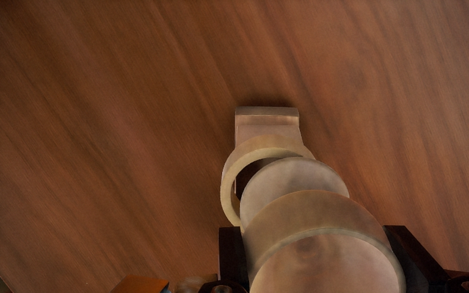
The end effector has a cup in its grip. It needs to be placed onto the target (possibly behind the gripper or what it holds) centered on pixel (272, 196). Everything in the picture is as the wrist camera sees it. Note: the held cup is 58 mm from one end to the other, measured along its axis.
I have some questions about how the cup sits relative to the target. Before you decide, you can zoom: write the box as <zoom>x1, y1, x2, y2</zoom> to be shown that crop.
<zoom>160, 33, 420, 293</zoom>
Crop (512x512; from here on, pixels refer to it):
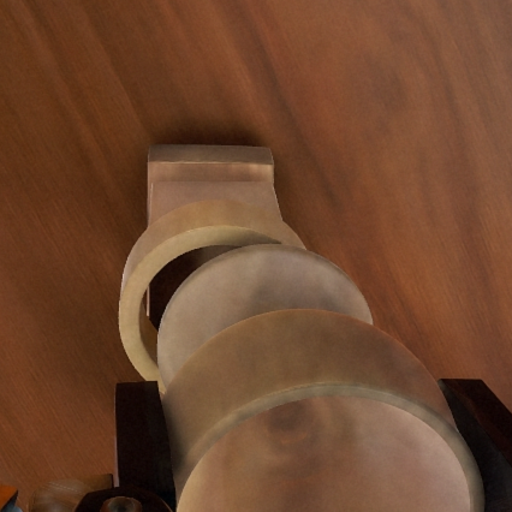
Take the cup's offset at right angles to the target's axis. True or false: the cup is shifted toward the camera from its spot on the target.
False
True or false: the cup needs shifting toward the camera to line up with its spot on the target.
True
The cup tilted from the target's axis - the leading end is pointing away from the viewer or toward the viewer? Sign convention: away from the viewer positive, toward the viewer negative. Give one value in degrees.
1
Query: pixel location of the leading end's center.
(263, 340)
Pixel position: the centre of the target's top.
(221, 321)
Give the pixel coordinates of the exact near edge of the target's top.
(208, 225)
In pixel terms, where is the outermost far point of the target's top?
(233, 410)
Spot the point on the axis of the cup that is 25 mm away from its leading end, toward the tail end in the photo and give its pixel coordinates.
(285, 407)
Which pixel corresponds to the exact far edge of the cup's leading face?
(274, 431)
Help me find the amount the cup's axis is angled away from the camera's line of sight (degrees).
29 degrees
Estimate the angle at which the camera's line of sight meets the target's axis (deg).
27 degrees
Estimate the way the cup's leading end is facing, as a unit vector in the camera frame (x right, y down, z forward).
[-0.04, -0.35, 0.93]
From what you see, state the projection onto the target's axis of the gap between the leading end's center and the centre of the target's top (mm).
3.5 mm
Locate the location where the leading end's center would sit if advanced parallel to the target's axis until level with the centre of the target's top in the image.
(262, 332)
